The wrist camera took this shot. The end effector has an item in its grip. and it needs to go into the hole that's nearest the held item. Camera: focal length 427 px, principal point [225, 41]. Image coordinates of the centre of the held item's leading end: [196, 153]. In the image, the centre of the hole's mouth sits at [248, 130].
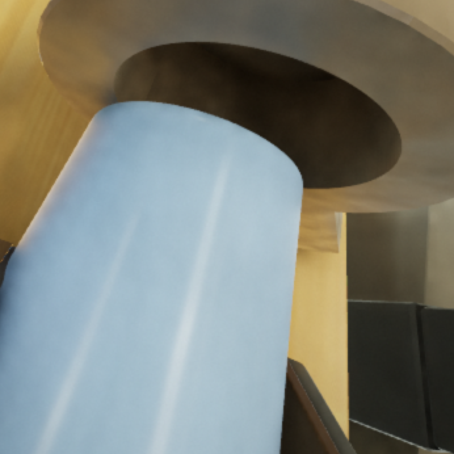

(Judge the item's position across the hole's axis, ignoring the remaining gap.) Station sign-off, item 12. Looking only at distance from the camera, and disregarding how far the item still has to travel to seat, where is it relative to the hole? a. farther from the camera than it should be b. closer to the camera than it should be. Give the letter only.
a

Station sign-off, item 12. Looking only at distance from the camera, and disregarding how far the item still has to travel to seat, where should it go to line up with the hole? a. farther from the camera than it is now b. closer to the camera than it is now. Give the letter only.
b

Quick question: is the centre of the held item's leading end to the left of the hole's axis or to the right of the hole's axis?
left

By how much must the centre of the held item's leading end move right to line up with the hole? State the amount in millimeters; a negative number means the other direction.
7.1

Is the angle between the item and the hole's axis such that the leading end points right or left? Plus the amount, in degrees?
right, 1°

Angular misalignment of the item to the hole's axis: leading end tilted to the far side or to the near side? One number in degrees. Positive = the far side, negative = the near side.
-1
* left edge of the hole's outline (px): [114, 91]
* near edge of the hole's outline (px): [279, 53]
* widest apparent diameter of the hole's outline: 295 px
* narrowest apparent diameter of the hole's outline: 129 px
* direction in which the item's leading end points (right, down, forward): [0.26, -0.78, 0.56]
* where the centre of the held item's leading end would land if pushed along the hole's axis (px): [198, 148]
